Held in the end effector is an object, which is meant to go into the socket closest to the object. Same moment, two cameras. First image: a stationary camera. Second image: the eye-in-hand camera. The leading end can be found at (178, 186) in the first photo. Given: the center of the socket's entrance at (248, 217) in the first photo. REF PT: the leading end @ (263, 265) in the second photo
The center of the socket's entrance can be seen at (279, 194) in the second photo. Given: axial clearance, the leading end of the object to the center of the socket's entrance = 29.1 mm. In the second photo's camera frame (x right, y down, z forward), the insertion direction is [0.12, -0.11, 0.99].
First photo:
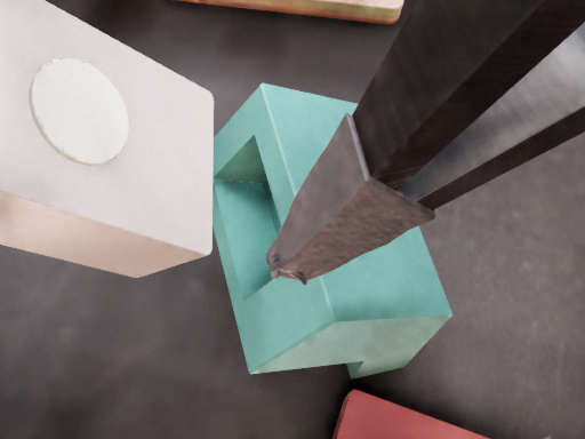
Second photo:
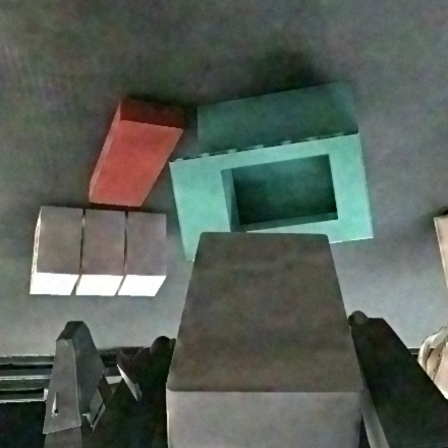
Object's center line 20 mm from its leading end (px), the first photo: (94, 153)
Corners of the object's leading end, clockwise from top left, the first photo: (149, 127), (214, 93), (212, 256), (141, 279)
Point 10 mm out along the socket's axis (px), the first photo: (214, 215)
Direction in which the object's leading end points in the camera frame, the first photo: [0.64, 0.26, 0.73]
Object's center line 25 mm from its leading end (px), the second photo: (263, 312)
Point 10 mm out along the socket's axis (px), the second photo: (274, 198)
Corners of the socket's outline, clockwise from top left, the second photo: (220, 169), (328, 153), (338, 219), (230, 233)
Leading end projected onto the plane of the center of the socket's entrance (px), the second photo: (276, 244)
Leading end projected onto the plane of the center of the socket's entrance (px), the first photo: (289, 196)
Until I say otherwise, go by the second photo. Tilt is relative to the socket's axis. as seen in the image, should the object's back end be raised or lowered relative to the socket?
it should be raised.
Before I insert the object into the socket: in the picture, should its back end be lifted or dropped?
Lifted
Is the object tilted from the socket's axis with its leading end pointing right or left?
Left
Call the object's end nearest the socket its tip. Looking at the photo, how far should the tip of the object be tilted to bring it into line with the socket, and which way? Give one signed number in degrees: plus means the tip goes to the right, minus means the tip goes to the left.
8.5°
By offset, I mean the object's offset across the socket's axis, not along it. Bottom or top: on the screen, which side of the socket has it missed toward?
bottom
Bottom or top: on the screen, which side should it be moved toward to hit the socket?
top
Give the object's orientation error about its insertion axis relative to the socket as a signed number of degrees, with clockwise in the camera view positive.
11.4°
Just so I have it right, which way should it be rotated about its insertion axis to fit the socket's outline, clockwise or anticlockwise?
Anticlockwise
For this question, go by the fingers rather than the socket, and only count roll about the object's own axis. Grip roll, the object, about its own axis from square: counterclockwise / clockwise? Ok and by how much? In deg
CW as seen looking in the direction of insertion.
9.7 degrees clockwise
